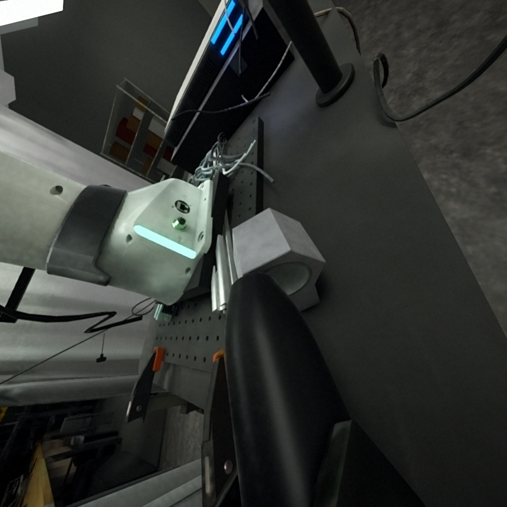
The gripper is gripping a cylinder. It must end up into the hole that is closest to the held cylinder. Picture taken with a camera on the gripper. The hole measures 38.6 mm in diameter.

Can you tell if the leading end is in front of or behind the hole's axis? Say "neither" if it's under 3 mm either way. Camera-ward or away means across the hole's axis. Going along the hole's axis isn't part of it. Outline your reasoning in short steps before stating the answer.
Leading end at [252, 285], hole at [282, 283]
Gap along the axis ≈ 11.3 mm
Pushed straight in, it lands at [247, 269]
Its miss has a component of 23.6 px toward the viewer
Scale that way ≈ 0.89 px/mm
Offset = 23.6 / 0.89 = 26.5 mm
=> In front
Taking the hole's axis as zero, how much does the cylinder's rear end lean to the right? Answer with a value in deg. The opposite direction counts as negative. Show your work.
Leading end at [252, 285]
50 mm back along its center line: [283, 397]
If it were straight, that would be at [281, 398]
The difference has a component of 2.2 px to the right
At about 2.73 px/mm, that's 2.2 / 2.73 = 0.8 mm
Its rear end leans asin(0.8 / 50) = 1° that way, so its leading end points to the left
=> 1
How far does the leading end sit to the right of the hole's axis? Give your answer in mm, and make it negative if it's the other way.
-18.0
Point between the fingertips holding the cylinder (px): [315, 459]
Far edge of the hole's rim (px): [285, 296]
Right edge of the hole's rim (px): [309, 274]
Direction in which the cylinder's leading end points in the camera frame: [-0.24, -0.71, 0.66]
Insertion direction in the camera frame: [-0.22, -0.70, 0.68]
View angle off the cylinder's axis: 58°
